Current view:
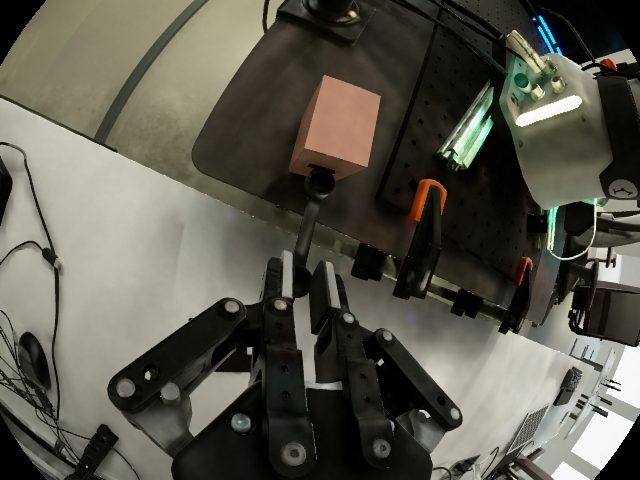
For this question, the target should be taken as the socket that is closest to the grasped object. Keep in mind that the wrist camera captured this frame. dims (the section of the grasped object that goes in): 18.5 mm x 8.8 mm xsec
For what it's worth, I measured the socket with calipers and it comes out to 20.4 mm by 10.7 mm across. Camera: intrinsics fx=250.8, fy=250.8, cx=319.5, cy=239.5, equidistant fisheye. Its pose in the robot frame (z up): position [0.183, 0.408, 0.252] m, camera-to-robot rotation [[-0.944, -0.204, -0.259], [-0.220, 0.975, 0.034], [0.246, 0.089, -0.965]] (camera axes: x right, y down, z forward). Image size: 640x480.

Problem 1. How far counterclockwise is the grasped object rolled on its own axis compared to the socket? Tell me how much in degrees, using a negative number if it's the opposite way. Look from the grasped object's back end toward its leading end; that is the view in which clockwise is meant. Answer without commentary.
-2

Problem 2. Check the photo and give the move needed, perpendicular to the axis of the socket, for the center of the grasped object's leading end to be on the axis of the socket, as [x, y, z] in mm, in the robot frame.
[0.0, 0.0, -0.1]

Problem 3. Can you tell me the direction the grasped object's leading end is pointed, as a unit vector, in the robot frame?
[-0.05, -0.97, -0.23]

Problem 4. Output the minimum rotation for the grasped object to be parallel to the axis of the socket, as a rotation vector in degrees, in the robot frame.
[-14, 0, 3]

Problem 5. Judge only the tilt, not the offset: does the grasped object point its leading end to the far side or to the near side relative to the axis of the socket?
far side

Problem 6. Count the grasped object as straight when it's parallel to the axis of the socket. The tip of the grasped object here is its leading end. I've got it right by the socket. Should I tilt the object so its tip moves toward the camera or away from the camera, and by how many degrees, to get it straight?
Tip toward the camera, 14°

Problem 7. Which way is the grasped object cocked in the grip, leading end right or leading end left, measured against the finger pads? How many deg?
1 degree left

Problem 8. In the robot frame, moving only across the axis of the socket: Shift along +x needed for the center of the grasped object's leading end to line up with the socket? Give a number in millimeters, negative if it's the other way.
0.0

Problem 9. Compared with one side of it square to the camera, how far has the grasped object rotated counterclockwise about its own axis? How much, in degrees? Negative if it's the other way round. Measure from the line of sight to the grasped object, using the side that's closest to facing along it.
-14
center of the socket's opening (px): (323, 168)
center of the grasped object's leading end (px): (322, 171)
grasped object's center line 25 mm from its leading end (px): (314, 205)
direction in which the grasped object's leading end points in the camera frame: [0.21, -0.96, 0.21]
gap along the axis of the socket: 1.5 mm
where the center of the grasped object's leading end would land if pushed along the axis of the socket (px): (323, 168)
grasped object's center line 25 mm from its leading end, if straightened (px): (314, 207)
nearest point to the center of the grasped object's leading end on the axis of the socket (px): (322, 171)
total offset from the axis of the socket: 0.1 mm
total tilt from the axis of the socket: 14 degrees
